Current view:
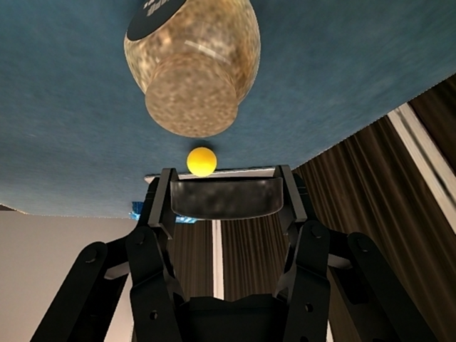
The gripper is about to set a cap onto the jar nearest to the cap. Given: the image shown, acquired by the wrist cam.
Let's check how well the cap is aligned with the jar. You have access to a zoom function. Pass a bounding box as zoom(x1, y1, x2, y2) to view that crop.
zoom(60, 10, 290, 240)
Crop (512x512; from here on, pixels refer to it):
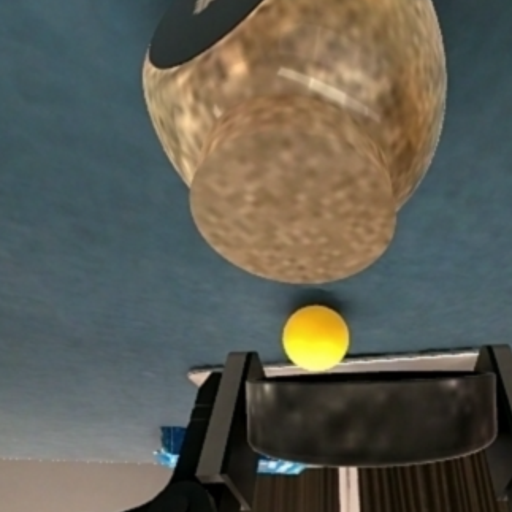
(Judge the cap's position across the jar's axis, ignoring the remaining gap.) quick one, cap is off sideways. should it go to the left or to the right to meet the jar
to the left
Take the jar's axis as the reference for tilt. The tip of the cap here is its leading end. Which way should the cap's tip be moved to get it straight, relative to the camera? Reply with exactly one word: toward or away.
away
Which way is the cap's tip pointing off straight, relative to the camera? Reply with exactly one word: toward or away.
toward
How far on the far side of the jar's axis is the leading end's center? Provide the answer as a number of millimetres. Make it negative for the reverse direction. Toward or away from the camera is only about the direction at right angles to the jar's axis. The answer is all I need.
+15.5
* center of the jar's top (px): (297, 224)
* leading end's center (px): (371, 374)
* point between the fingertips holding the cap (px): (370, 369)
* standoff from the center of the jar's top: 38.4 mm
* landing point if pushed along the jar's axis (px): (365, 262)
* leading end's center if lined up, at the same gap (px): (292, 349)
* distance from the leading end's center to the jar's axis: 24.9 mm
